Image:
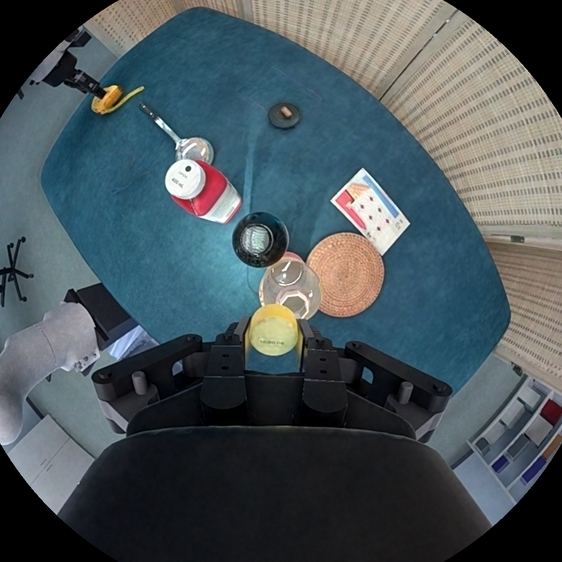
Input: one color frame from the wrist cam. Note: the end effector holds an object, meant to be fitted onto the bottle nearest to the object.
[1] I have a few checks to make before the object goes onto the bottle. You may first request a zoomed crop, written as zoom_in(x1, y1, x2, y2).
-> zoom_in(210, 260, 330, 380)
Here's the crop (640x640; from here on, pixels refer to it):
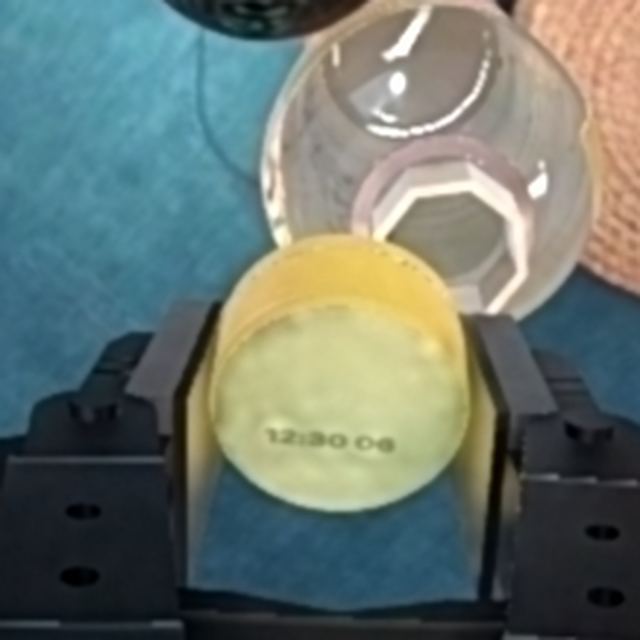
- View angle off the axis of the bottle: 18 degrees
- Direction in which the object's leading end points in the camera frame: [-0.01, -0.36, 0.93]
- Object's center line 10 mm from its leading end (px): (340, 382)
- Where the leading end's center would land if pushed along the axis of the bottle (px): (345, 252)
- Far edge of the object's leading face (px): (353, 433)
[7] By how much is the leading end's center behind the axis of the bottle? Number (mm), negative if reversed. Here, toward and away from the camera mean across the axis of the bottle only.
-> -2
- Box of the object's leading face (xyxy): [223, 232, 460, 433]
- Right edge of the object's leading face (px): (460, 328)
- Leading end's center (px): (341, 338)
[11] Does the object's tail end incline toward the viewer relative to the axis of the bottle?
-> No
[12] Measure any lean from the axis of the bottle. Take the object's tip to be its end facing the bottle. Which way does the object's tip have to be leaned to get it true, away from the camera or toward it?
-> Away
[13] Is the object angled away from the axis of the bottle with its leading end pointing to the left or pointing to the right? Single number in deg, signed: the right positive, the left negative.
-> 1
